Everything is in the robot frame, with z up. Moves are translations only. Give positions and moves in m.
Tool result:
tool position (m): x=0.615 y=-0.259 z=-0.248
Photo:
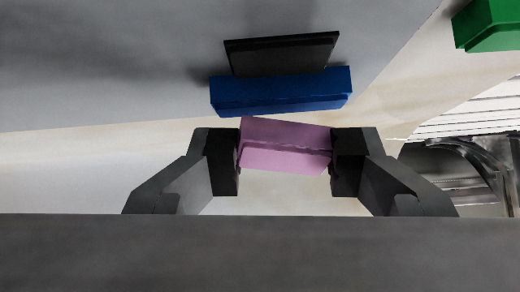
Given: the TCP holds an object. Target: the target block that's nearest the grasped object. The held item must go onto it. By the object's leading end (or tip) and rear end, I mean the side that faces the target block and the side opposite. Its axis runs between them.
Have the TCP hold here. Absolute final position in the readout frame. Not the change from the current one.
x=0.615 y=-0.259 z=-0.248
